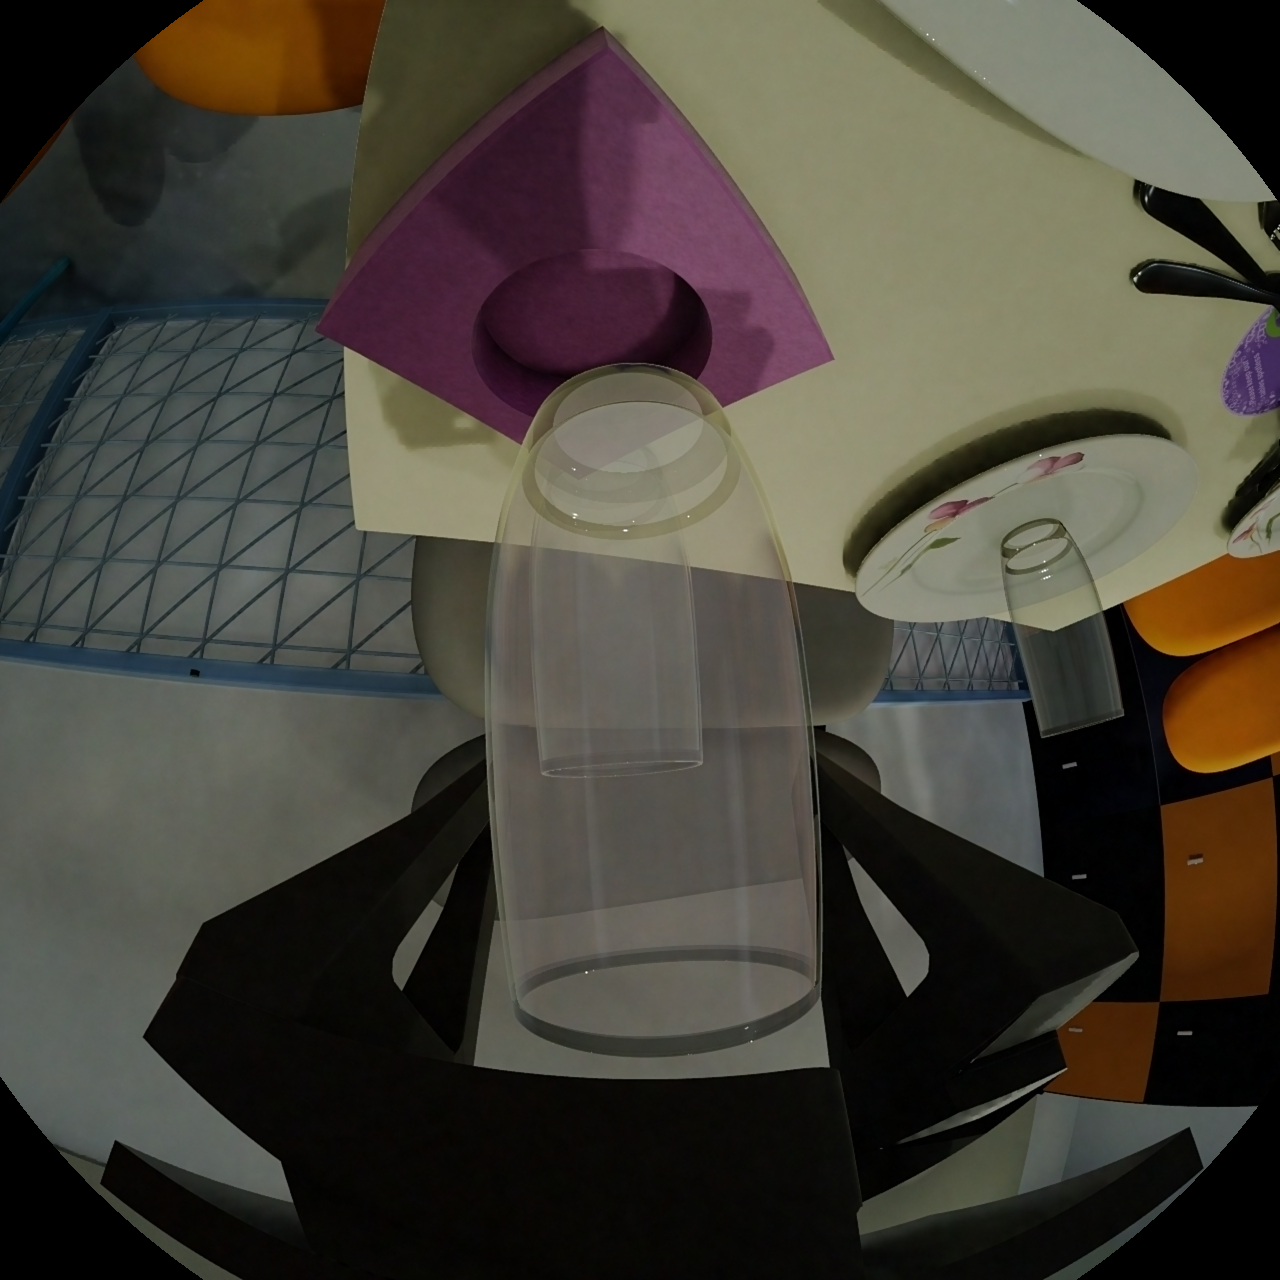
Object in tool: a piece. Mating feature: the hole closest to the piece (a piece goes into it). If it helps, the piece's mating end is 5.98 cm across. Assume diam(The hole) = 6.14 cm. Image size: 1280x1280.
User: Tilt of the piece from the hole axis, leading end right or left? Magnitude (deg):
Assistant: Right, 0.6 deg

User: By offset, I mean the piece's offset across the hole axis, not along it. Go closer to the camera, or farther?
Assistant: Closer.

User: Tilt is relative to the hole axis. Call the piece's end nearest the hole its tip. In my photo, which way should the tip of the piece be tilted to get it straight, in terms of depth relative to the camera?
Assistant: Toward the camera

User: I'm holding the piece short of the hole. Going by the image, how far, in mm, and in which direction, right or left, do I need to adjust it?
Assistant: 8 mm, left

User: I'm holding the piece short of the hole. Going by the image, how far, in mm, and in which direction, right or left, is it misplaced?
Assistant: 8 mm, right

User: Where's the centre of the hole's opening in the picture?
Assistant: (592, 349)

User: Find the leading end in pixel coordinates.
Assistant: (628, 427)

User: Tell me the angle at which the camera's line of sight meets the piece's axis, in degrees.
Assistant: 47.4 deg

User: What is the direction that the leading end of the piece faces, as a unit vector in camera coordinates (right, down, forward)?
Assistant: [-0.06, -0.94, 0.34]

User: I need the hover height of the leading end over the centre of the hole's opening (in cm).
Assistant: 1.2 cm

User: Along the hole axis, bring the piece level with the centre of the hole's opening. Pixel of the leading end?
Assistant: (625, 396)

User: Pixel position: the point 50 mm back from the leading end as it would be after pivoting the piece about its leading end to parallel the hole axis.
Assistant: (642, 597)

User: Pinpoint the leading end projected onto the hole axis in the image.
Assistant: (593, 381)
